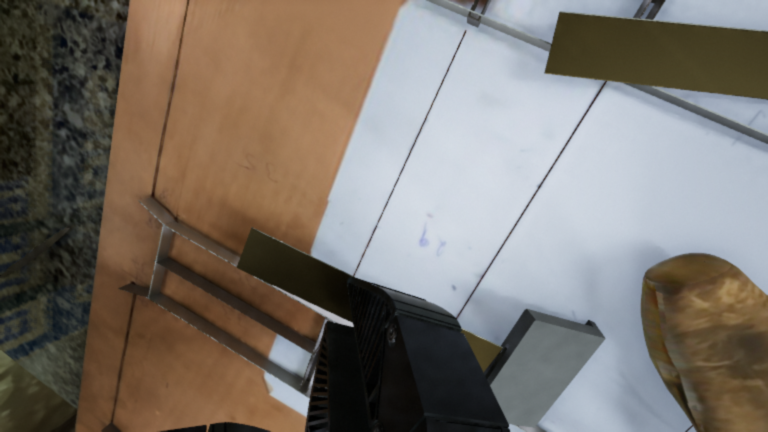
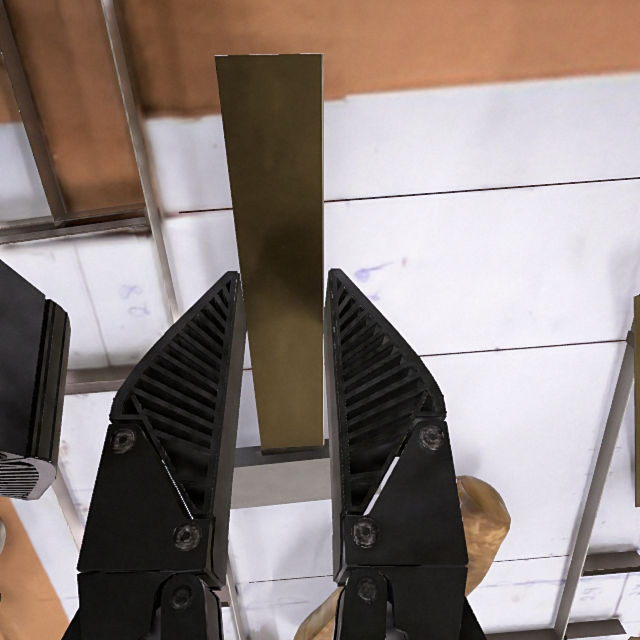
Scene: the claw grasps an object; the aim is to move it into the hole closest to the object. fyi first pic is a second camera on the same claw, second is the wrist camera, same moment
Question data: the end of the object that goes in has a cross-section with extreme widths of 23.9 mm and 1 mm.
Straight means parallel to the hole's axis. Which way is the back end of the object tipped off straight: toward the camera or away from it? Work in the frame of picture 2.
The back end is tipped away from the camera.
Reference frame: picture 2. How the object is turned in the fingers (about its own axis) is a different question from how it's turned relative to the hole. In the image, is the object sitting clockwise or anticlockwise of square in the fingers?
anticlockwise
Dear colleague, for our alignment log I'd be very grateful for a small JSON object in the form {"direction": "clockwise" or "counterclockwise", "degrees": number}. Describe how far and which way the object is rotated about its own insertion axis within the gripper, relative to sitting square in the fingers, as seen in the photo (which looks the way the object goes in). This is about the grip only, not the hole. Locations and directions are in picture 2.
{"direction": "counterclockwise", "degrees": 2.2}
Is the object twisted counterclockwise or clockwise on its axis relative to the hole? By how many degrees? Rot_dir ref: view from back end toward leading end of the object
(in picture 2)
clockwise, 0.3°
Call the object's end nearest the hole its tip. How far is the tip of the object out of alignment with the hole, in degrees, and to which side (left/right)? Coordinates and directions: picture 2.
6.5 degrees, left
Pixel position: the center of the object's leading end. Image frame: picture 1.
(489, 363)
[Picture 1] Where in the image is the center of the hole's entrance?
(494, 365)
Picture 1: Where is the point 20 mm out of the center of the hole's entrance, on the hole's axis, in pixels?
(459, 358)
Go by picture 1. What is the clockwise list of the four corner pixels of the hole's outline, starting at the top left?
(505, 346), (507, 349), (483, 384), (481, 381)
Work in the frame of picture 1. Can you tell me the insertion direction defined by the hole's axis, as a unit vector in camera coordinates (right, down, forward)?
[0.92, 0.30, 0.26]
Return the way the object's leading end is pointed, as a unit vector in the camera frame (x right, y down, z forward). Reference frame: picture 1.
[0.89, 0.44, 0.06]
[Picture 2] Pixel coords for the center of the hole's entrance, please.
(293, 450)
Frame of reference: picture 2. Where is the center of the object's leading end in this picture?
(292, 446)
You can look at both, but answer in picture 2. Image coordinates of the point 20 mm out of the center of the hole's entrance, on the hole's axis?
(287, 425)
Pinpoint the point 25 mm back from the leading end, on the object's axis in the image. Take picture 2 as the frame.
(290, 399)
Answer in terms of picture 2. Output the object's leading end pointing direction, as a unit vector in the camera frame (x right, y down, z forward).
[0.01, 0.80, 0.60]
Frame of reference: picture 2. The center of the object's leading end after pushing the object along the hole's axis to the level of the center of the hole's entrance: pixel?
(293, 449)
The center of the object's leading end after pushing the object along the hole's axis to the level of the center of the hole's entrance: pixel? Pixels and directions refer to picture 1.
(493, 364)
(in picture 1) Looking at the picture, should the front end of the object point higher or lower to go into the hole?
higher
